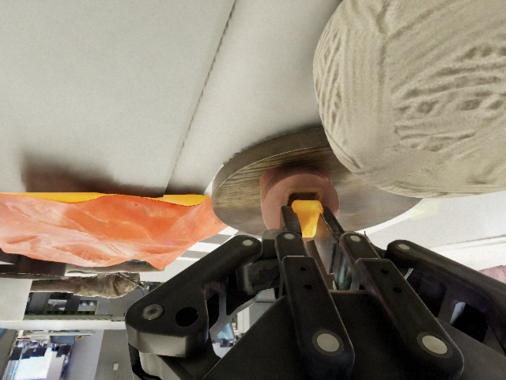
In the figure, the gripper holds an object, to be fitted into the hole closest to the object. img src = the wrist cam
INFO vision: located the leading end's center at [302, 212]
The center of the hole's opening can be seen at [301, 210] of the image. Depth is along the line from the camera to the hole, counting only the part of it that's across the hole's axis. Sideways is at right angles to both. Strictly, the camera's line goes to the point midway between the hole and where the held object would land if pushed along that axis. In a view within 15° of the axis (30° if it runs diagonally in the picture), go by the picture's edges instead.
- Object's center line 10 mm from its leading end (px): [305, 223]
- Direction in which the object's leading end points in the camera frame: [0.02, -0.56, 0.83]
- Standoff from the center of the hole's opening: 4 mm
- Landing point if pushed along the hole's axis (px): [301, 209]
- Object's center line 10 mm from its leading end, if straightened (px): [306, 220]
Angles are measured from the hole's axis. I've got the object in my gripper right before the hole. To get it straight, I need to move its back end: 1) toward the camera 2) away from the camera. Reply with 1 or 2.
1
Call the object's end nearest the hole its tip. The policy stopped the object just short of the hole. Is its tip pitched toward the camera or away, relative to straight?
Its tip is pitched toward the camera.
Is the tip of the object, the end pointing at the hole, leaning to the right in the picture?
Yes
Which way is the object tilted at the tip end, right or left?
Right
